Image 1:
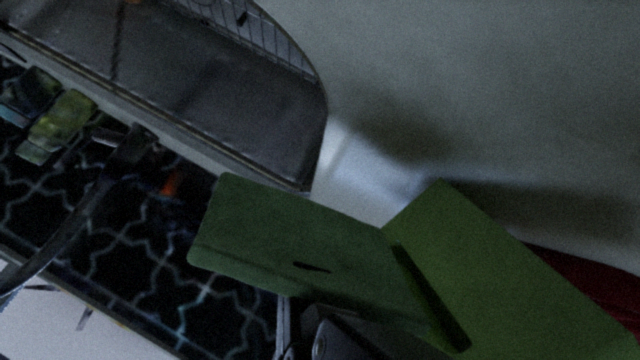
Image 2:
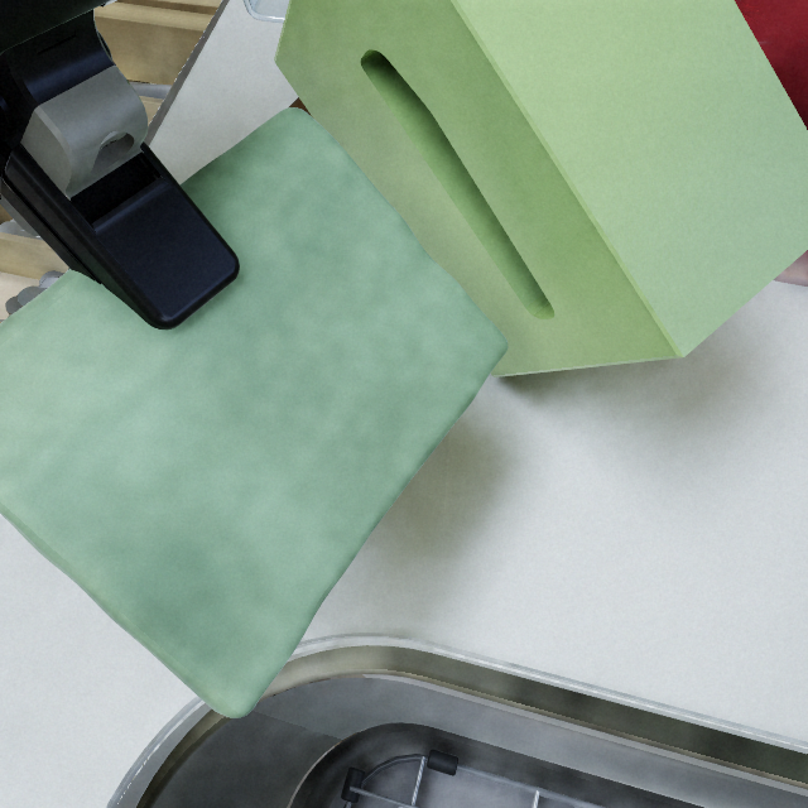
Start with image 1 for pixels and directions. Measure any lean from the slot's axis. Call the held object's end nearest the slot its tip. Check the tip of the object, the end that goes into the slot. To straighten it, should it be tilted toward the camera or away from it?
Away from it
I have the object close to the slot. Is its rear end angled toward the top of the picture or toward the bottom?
Bottom
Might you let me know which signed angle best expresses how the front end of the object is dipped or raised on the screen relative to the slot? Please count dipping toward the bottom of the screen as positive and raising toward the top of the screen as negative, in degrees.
-16°
